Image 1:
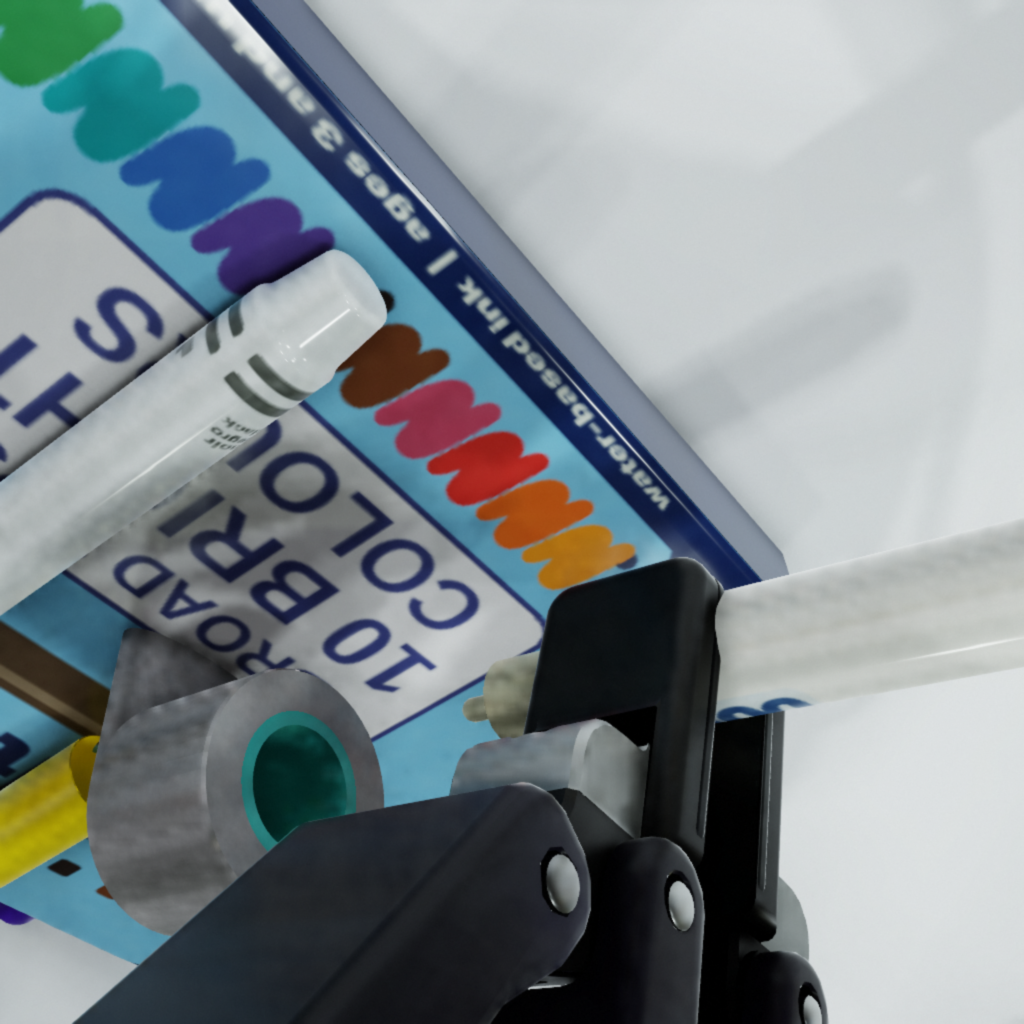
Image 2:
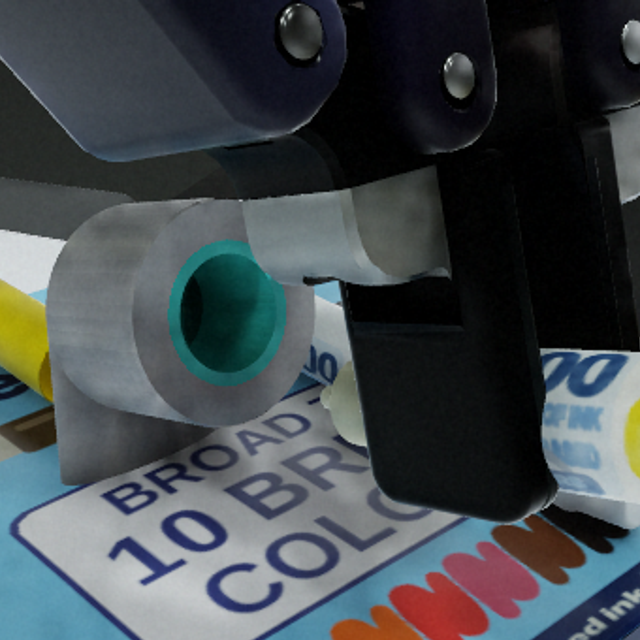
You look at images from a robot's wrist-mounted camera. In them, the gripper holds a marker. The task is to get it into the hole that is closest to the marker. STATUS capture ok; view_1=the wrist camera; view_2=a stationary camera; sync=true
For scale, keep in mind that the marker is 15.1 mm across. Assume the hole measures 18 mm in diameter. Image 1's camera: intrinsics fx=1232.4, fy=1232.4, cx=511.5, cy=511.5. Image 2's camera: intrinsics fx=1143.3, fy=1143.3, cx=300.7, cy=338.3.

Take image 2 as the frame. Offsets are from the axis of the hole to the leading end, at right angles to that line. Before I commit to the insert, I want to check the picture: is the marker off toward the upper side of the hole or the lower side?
It's off toward the lower side in the picture.
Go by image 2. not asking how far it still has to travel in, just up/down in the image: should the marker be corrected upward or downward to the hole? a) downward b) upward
b
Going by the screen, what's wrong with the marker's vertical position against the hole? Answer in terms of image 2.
It's low
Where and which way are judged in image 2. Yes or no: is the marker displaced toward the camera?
Yes
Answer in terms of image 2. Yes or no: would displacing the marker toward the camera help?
No
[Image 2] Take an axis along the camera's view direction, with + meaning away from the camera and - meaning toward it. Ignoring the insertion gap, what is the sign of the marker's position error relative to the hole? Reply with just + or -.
-
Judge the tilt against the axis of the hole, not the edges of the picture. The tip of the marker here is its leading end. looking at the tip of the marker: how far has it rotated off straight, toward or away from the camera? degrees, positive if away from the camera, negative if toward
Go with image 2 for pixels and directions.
+1.5°
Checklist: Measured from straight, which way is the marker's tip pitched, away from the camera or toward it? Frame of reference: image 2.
The tip is pitched 1.5° away from the camera.
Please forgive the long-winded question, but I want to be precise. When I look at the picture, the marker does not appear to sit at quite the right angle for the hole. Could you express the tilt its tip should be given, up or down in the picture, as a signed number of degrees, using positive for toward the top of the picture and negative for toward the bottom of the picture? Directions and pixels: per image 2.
+1.7°
